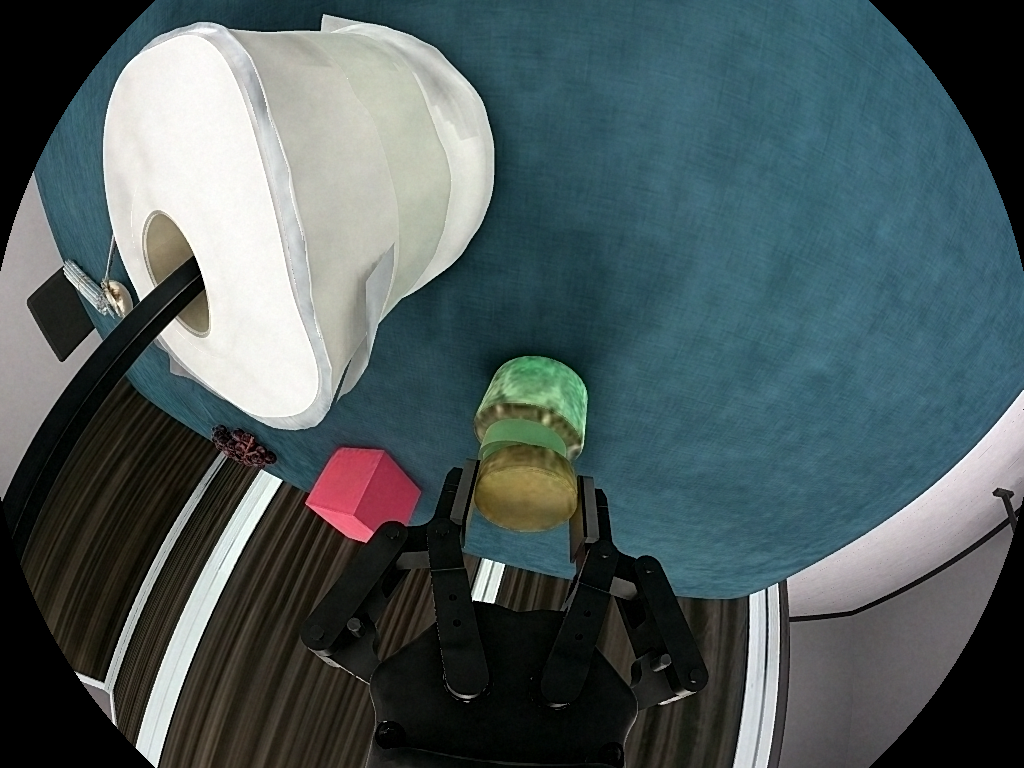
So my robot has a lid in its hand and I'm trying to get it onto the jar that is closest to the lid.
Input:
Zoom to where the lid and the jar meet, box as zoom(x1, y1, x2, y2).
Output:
zoom(430, 400, 600, 570)
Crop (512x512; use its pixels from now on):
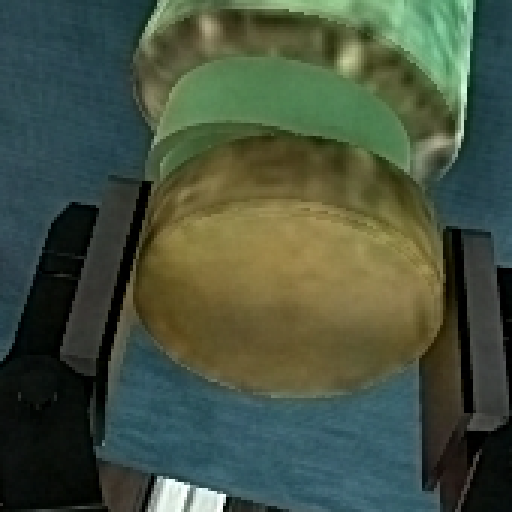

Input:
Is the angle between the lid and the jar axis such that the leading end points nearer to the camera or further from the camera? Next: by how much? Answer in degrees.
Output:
further, 13.0°

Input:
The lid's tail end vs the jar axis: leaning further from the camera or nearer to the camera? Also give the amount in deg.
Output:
nearer, 13.0°
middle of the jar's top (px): (269, 201)
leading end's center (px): (292, 241)
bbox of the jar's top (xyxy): [144, 122, 397, 267]
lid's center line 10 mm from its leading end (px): (288, 289)
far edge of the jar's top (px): (254, 260)
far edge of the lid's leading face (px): (271, 328)
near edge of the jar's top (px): (286, 129)
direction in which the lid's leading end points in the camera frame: [0.10, -0.54, 0.83]
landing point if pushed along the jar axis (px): (301, 209)
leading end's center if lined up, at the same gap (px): (260, 233)
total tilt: 14.6°
